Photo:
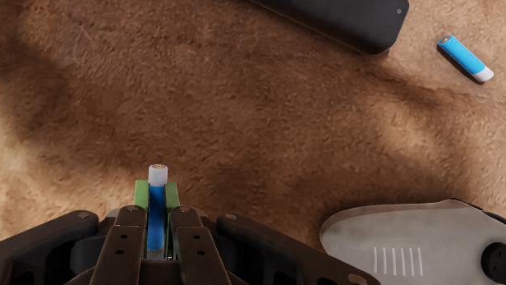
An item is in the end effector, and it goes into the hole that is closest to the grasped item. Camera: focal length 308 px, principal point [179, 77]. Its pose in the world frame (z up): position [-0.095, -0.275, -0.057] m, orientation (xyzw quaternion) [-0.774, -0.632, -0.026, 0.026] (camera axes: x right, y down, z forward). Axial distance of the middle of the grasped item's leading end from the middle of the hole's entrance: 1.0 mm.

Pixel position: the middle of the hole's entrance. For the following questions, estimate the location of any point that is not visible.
[153, 252]
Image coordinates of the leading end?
[153, 247]
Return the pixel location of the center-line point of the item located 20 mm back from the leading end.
[155, 210]
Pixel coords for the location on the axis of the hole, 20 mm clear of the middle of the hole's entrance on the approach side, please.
[156, 215]
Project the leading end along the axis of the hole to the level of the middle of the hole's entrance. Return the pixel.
[153, 249]
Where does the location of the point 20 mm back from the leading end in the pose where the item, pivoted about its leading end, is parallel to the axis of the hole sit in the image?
[156, 211]
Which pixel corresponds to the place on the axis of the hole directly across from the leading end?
[153, 250]
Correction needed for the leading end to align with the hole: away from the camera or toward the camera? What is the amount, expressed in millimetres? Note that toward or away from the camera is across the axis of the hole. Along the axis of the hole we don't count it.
3.1 mm toward
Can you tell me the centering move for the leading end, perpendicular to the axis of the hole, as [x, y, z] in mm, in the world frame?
[0.0, 0.0, 3.1]
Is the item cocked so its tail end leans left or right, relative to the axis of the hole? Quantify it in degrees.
1.1° left
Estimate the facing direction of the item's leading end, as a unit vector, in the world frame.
[0.97, -0.26, 0.01]
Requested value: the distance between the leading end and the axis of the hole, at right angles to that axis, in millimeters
3.1
